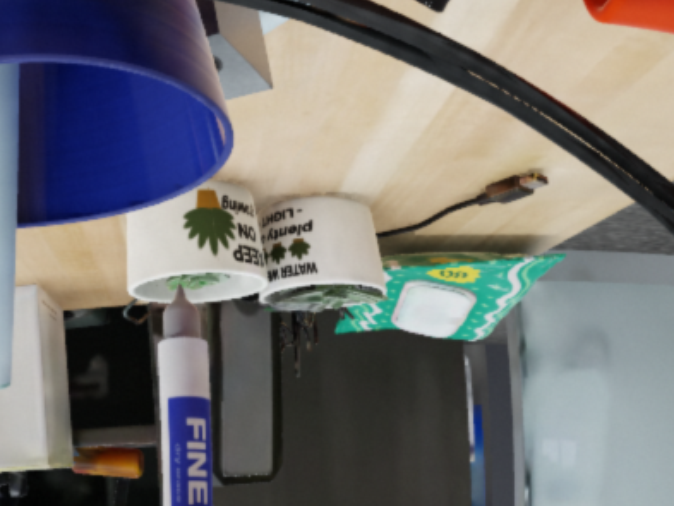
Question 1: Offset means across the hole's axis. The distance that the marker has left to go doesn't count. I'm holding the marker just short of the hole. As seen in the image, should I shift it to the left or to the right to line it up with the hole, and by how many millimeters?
To the right, 9.4 mm

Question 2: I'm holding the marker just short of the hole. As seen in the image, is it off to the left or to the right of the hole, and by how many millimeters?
To the left, 9.4 mm

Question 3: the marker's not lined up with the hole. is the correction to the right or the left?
to the right

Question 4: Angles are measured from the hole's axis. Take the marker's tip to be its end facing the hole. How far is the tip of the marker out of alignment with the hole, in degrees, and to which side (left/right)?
2 degrees, right

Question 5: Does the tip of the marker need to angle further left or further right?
Further left

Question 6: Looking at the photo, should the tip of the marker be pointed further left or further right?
It should be pointed further left.

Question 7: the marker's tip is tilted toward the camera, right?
no

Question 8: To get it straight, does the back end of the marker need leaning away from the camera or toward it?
Away from the camera

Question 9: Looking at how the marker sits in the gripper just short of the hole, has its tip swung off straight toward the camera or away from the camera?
Its tip has swung 8° away from the camera.
